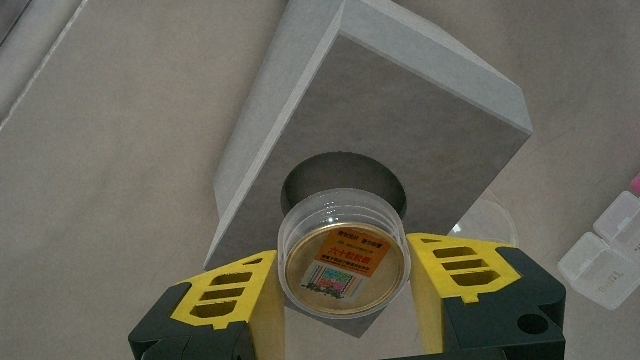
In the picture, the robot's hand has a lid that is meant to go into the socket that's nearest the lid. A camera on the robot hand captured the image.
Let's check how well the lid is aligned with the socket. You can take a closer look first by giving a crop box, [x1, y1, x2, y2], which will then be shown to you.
[220, 110, 470, 360]
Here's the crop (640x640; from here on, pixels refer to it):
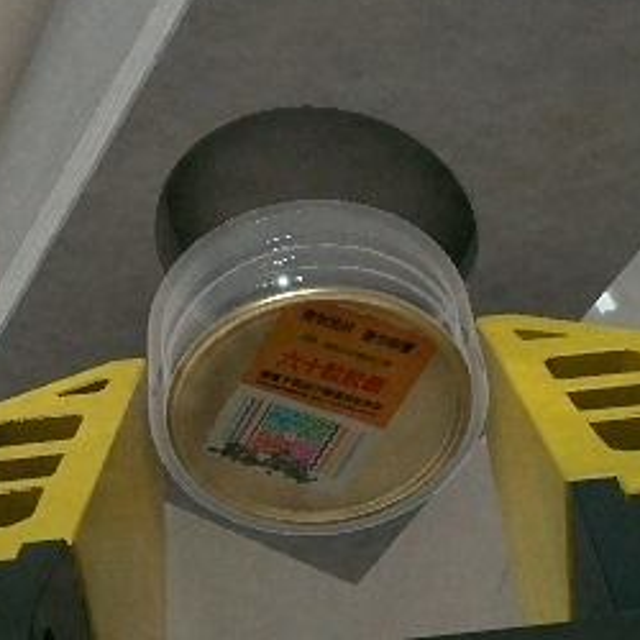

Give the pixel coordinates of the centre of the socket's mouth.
(314, 243)

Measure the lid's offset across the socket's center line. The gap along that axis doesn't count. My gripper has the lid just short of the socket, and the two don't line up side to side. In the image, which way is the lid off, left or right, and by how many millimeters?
Right, 1 mm

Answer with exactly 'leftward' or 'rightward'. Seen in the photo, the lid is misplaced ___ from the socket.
rightward

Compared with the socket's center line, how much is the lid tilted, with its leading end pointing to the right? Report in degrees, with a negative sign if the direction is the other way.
-9

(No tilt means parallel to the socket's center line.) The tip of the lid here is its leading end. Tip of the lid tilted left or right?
Left

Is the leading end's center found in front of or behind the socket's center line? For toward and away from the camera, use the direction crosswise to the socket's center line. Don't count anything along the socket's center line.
In front

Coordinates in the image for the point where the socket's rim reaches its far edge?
(298, 365)

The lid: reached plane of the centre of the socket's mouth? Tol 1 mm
No

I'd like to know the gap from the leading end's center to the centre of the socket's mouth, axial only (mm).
22

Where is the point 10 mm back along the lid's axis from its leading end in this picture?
(316, 386)

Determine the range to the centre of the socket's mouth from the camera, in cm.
23.1 cm

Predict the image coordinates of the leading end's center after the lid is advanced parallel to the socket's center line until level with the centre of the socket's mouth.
(323, 226)

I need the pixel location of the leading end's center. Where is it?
(309, 333)
